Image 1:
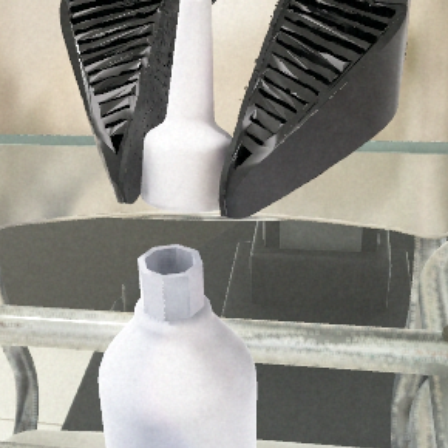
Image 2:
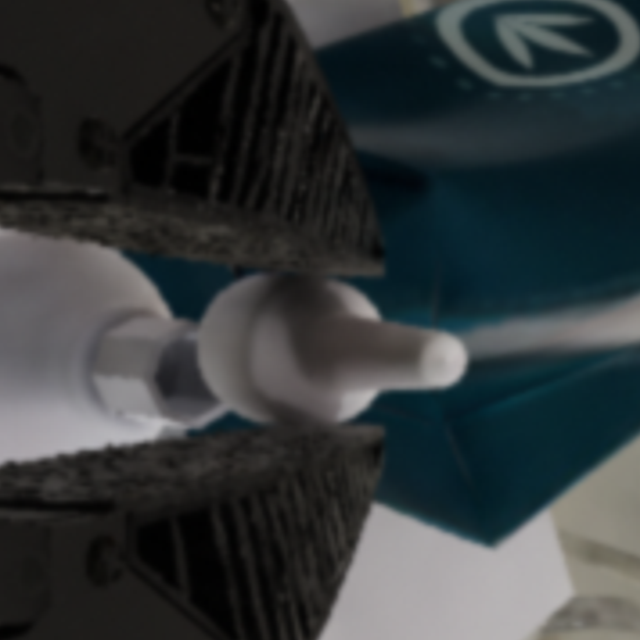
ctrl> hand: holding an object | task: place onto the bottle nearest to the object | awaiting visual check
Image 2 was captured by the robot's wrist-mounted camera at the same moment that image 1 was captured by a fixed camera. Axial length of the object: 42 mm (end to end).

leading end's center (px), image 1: [186, 201]
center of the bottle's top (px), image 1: [169, 260]
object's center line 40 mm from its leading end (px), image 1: [195, 6]
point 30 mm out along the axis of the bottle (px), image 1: [162, 136]
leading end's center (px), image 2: [269, 348]
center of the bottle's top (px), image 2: [194, 375]
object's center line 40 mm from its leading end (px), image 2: [435, 359]
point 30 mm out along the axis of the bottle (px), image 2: [349, 390]
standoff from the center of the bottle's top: 1.53 cm
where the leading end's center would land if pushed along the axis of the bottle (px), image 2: [193, 342]
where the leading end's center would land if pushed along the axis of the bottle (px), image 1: [189, 263]
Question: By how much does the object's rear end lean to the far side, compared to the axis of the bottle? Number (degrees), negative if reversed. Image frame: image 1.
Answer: 12
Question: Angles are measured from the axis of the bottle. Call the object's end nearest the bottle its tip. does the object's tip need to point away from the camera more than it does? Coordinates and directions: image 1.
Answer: yes
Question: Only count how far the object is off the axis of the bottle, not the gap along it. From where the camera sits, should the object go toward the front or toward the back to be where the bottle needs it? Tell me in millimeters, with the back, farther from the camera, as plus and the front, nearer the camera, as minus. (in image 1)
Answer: +1.4 mm
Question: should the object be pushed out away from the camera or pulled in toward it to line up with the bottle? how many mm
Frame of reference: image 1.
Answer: pushed out away from the camera, 1.4 mm
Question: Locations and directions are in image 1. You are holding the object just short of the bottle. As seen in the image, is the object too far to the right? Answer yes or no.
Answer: Yes
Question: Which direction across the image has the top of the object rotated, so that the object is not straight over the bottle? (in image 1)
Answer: Right
